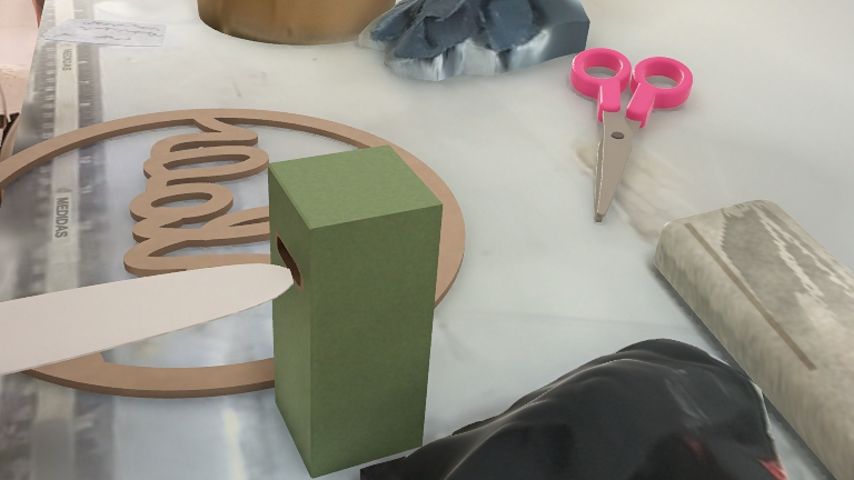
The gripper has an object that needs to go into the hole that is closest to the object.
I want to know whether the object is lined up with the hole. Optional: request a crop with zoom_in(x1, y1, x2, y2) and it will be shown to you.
zoom_in(50, 110, 420, 480)
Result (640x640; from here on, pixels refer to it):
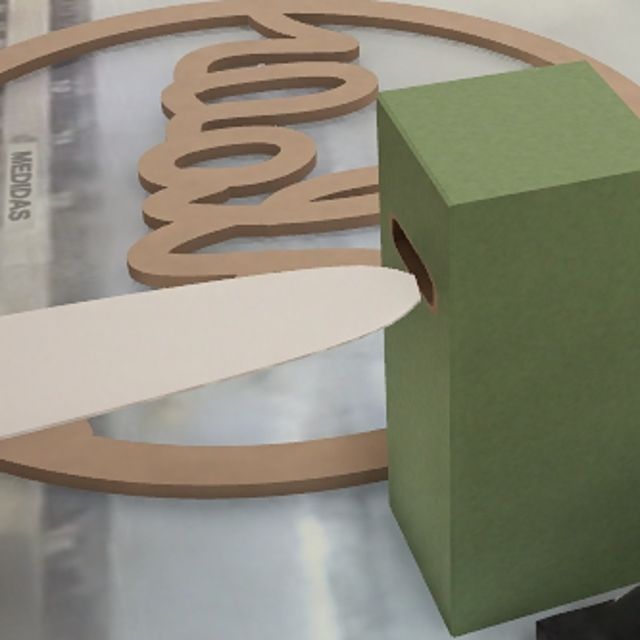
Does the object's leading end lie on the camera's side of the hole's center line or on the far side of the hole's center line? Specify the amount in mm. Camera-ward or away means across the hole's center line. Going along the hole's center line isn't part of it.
Camera's side, 11.2 mm
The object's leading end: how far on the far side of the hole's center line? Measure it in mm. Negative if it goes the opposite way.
-11.2
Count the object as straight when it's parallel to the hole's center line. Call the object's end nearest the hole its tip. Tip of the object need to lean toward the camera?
No
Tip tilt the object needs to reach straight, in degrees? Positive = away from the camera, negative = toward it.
+9°
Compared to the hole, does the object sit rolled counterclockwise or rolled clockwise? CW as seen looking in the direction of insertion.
Clockwise
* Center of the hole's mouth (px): (412, 261)
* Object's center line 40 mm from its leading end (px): (99, 356)
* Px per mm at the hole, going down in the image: 7.3
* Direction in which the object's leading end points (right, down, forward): [0.95, -0.20, 0.25]
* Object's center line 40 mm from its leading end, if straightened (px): (97, 353)
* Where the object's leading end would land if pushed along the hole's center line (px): (438, 283)
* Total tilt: 9 degrees
